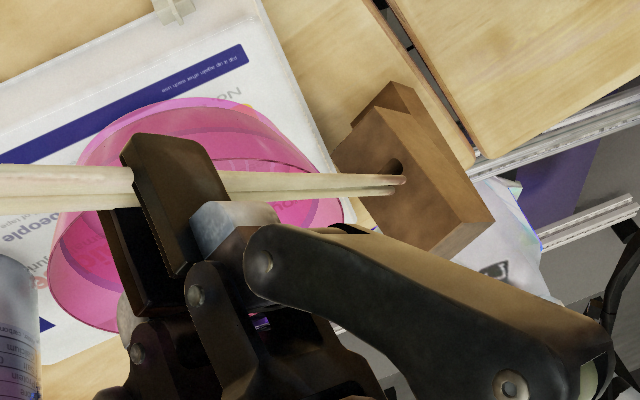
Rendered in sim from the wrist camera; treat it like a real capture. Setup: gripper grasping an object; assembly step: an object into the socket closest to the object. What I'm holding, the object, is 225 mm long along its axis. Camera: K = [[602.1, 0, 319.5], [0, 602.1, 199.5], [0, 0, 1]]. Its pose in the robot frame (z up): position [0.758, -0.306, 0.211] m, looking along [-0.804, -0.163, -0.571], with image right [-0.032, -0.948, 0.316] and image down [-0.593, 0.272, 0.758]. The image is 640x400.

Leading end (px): (397, 185)
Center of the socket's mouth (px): (388, 173)
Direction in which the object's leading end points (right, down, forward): [0.58, -0.02, 0.82]
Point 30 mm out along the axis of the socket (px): (349, 170)
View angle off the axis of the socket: 31.4 degrees
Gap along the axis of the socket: 6.9 mm
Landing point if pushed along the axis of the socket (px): (406, 185)
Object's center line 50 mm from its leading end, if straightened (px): (325, 181)

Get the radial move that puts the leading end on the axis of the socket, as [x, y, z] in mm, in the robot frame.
[-0.9, 4.1, -9.1]

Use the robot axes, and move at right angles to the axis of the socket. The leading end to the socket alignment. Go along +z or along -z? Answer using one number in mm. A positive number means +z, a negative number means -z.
-9.1

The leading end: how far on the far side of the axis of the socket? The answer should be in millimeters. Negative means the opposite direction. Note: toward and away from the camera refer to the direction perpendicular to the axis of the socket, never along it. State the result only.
-9.0

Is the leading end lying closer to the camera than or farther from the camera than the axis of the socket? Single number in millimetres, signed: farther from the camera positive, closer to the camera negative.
-9.0

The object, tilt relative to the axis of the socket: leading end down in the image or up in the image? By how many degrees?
Up, 1.6 degrees

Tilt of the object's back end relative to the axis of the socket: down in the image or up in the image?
Down

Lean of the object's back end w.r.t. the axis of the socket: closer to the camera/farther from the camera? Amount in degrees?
Closer, 2.8 degrees
